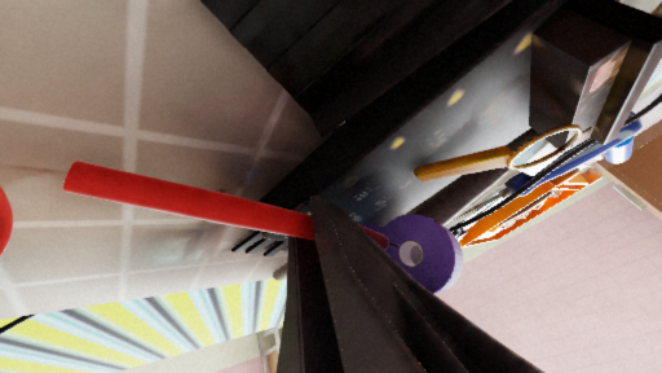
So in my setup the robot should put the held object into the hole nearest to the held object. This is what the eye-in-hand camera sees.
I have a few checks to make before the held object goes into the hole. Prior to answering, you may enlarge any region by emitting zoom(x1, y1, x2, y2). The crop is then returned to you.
zoom(360, 170, 490, 300)
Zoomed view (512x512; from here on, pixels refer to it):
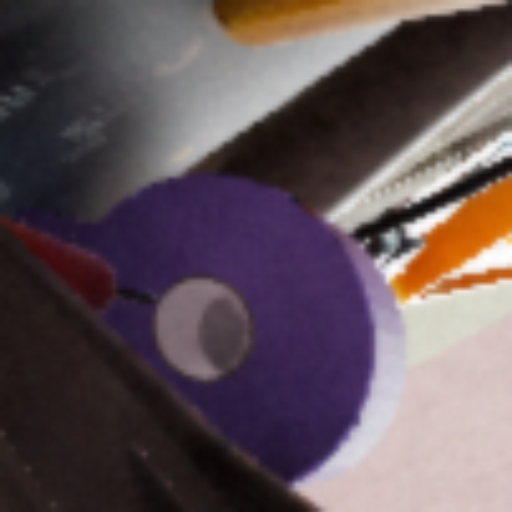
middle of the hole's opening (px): (201, 327)
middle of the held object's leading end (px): (154, 300)
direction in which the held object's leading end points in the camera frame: [0.71, 0.27, 0.65]
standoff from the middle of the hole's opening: 1.9 mm
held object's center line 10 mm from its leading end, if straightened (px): (121, 292)
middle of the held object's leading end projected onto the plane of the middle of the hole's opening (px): (160, 301)
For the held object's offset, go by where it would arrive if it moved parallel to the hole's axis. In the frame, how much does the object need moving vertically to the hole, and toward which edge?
2.0 mm, toward the bottom edge
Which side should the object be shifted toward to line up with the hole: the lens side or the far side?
the lens side
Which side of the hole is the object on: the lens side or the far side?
the far side
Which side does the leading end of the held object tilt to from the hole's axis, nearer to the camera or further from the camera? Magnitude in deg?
9 degrees nearer
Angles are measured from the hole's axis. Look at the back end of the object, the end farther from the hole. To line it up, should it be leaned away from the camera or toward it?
Toward it
